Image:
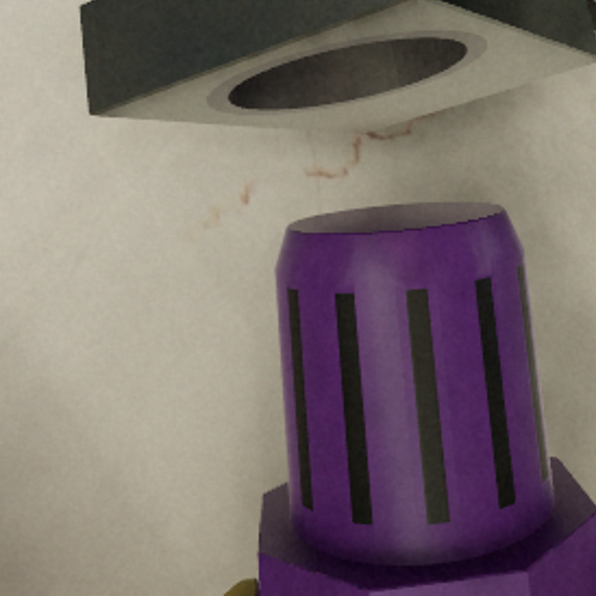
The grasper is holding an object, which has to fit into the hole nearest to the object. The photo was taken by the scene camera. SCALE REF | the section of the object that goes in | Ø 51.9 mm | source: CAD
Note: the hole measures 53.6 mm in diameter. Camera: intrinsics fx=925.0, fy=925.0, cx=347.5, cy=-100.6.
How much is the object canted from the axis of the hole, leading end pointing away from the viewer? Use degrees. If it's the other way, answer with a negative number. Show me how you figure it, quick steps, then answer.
If it were straight, the object would be seen about 86° from end-on
It's seen about 96° from end-on
Its tail end leans 96 - 86 = 10° away from the viewer, so its leading end points toward the viewer
So: -10
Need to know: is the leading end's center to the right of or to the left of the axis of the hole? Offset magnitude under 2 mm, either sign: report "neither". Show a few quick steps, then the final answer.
Leading end at (395, 216), hole at (348, 76)
Gap along the axis ≈ 30.4 mm
Pushed straight in, it lands at (365, 75)
Its miss has a component of 16.6 px to the right
Scale that way ≈ 4.5 px/mm
Offset = 16.6 / 4.5 = 3.7 mm
So: right
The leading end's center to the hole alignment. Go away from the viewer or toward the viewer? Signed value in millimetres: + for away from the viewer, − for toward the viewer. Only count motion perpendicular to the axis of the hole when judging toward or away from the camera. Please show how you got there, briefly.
Leading end at (395, 216), hole at (348, 76)
Gap along the axis ≈ 30.4 mm
Pushed straight in, it lands at (365, 75)
Its miss has a component of 2.5 px away from the viewer
Scale that way ≈ 0.97 px/mm
Offset = 2.5 / 0.97 = 2.6 mm
So: -2.6
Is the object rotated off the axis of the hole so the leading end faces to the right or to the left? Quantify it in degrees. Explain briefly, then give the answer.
Leading end at (395, 216)
50 mm back along its center line: (419, 478)
If it were straight, that would be at (452, 487)
The difference has a component of 30.5 px to the left
At about 5.14 px/mm, that's 30.5 / 5.14 = 5.9 mm
Its tail end leans asin(5.9 / 50) = 7° that way, so its leading end points to the right
So: 7 deg right
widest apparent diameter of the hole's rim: 243 px
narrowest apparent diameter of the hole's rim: 53 px
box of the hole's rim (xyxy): [228, 37, 467, 109]
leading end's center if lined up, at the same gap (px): (377, 218)
